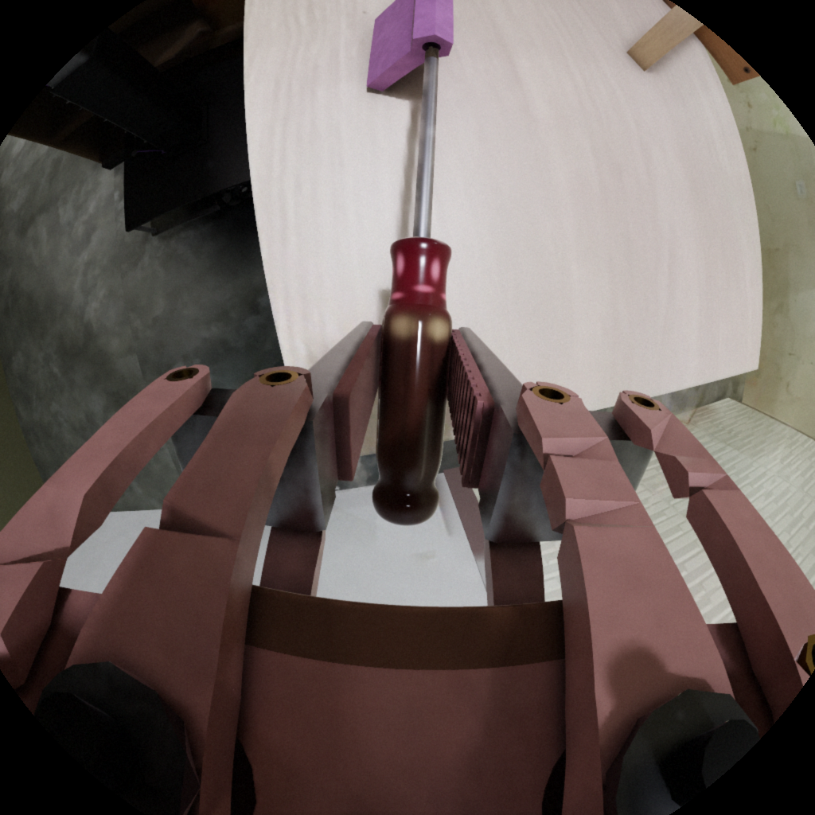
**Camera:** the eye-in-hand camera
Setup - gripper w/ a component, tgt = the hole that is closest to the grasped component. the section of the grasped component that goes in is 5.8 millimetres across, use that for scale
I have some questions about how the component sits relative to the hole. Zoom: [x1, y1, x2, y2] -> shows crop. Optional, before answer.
[370, 20, 470, 120]
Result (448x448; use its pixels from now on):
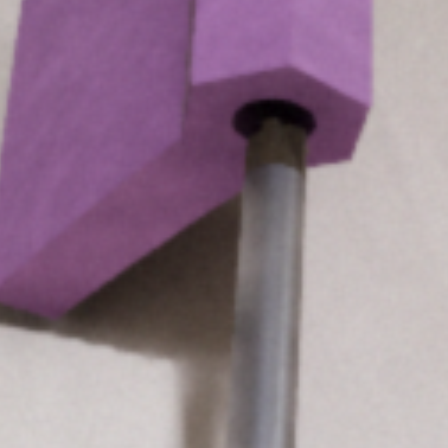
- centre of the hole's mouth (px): (273, 122)
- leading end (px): (277, 129)
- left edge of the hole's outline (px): (231, 121)
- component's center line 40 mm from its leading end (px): (264, 380)
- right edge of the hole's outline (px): (316, 125)
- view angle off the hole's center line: 47°
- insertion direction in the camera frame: [0.05, -0.94, -0.33]
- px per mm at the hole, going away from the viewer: 5.8
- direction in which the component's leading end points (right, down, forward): [0.06, -0.99, -0.16]
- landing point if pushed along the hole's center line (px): (278, 123)
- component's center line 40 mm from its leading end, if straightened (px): (266, 423)

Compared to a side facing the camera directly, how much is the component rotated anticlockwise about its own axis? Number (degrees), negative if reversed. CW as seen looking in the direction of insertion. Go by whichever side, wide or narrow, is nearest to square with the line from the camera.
-25

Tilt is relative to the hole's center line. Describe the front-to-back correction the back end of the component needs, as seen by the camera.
Leaning away from the camera

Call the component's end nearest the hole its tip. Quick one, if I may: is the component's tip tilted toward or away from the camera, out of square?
Away

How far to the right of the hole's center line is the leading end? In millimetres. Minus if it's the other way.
0.4
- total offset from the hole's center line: 0.4 mm
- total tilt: 10°
